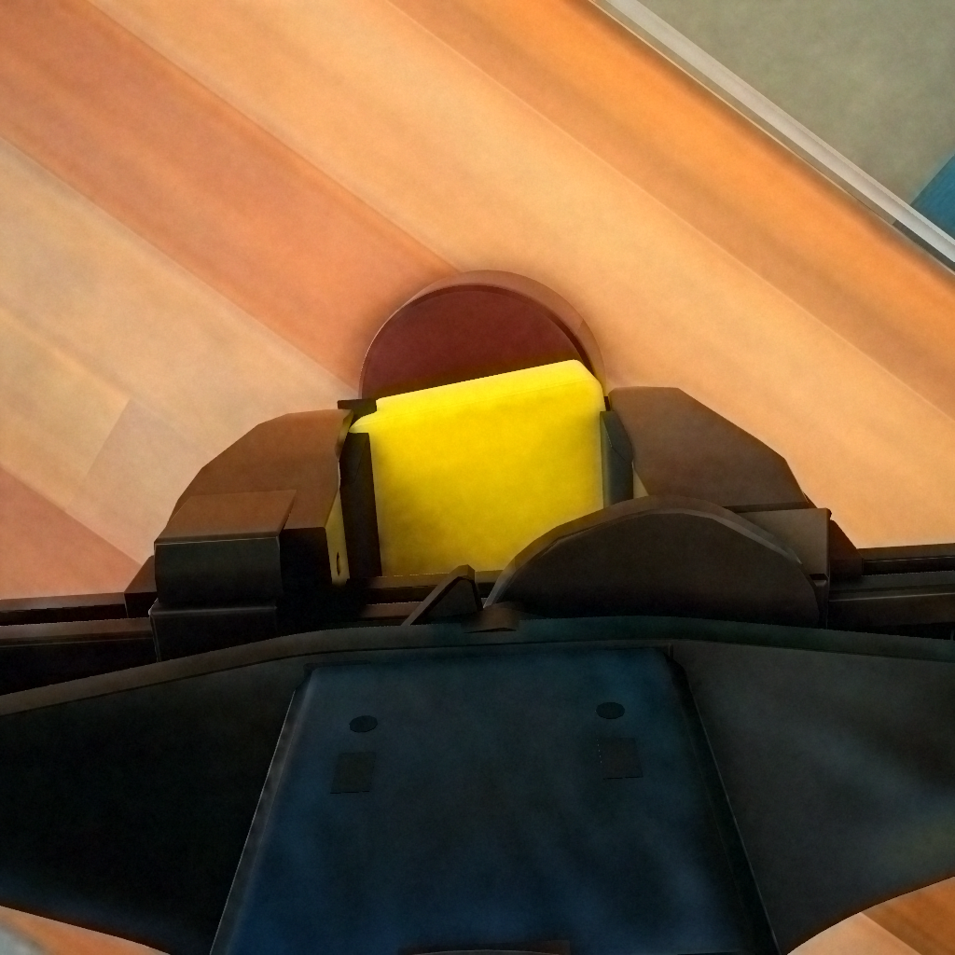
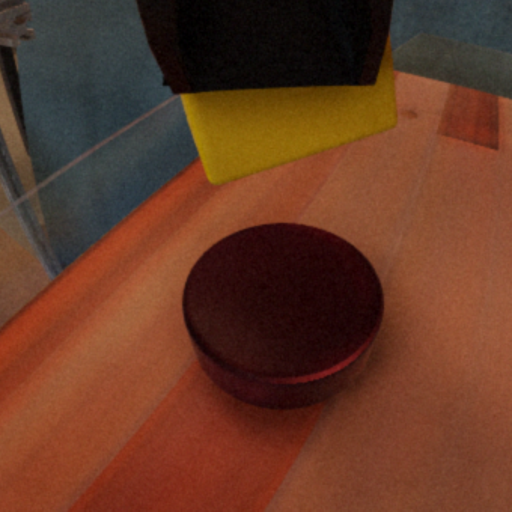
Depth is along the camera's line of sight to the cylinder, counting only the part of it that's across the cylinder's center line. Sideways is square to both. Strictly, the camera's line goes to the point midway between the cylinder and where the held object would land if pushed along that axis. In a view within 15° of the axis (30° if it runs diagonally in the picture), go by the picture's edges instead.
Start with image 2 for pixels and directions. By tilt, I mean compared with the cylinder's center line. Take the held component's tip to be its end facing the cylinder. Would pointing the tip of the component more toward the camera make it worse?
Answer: Yes

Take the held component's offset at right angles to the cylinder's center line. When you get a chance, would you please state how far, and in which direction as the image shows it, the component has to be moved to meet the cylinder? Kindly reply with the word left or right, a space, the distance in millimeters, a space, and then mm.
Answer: right 1.0 mm

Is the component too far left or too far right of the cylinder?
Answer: left

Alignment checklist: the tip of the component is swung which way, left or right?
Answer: right

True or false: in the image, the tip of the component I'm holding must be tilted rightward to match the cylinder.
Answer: False

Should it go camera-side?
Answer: Yes.

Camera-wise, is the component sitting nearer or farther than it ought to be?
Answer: farther

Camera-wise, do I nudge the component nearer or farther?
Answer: nearer
